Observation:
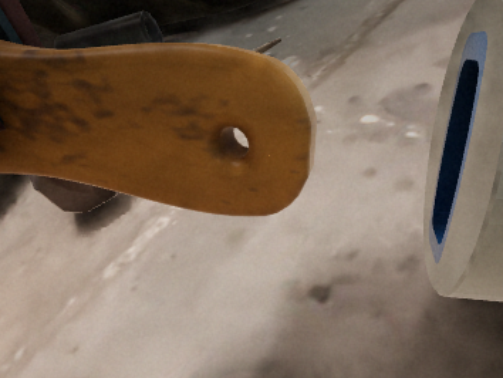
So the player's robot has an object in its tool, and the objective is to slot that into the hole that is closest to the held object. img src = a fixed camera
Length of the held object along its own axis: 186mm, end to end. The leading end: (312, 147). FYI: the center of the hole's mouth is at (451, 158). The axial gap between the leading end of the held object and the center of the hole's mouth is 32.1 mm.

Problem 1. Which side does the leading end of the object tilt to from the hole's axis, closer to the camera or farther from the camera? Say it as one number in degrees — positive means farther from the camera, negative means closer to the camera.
1
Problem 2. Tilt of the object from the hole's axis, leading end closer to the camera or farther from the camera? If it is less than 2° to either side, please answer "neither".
neither
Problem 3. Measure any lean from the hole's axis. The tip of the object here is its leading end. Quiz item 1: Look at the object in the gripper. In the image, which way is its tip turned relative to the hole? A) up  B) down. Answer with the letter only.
B
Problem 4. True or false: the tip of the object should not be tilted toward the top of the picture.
False
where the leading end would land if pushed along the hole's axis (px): (451, 157)
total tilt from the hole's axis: 3°
